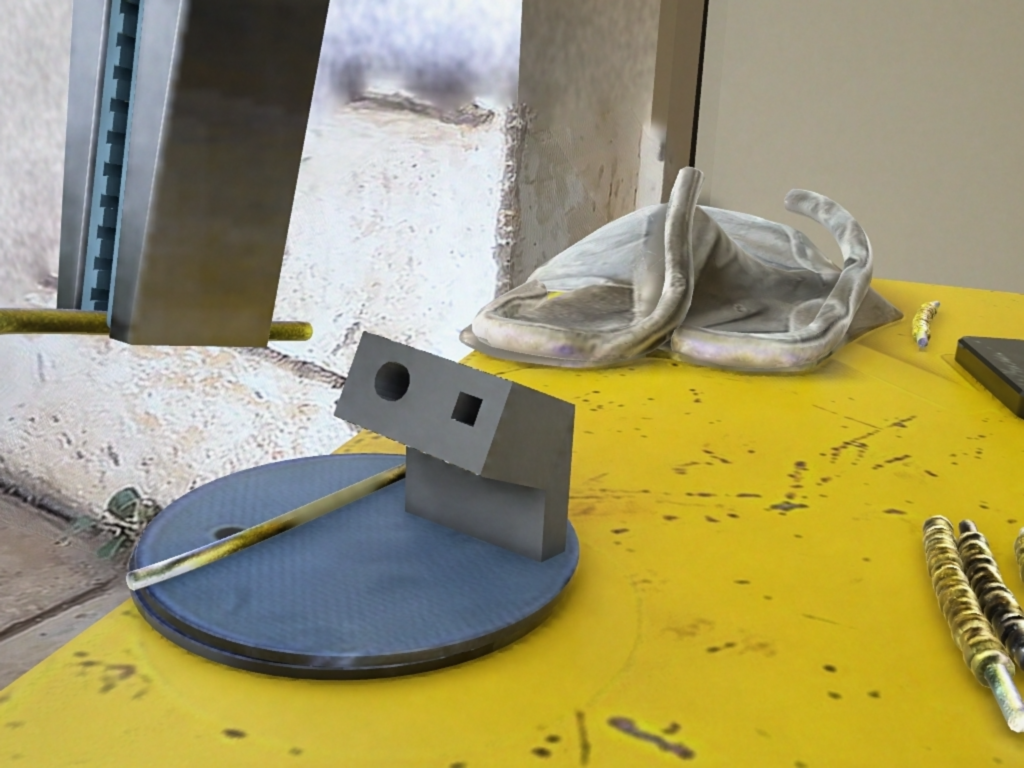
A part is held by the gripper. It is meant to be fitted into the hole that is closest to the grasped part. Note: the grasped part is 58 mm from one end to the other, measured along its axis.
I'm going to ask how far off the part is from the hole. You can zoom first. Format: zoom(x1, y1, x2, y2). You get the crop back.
zoom(230, 280, 410, 460)
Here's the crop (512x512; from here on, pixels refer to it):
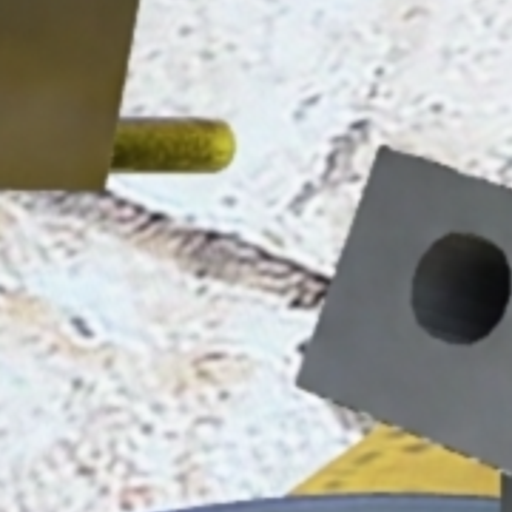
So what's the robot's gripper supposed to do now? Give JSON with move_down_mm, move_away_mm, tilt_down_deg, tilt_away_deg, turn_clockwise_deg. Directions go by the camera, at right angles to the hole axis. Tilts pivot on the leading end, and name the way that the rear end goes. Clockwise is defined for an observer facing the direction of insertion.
{"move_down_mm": 3.8, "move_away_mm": -4.6, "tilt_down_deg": -12, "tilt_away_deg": 0, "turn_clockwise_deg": 0}
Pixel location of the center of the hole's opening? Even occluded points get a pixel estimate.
[460, 288]
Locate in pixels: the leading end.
[221, 145]
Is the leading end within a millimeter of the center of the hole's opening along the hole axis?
no
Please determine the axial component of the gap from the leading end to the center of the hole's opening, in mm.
20
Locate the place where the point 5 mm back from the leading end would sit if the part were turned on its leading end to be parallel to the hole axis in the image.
[164, 126]
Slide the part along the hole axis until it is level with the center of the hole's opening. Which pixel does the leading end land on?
[425, 215]
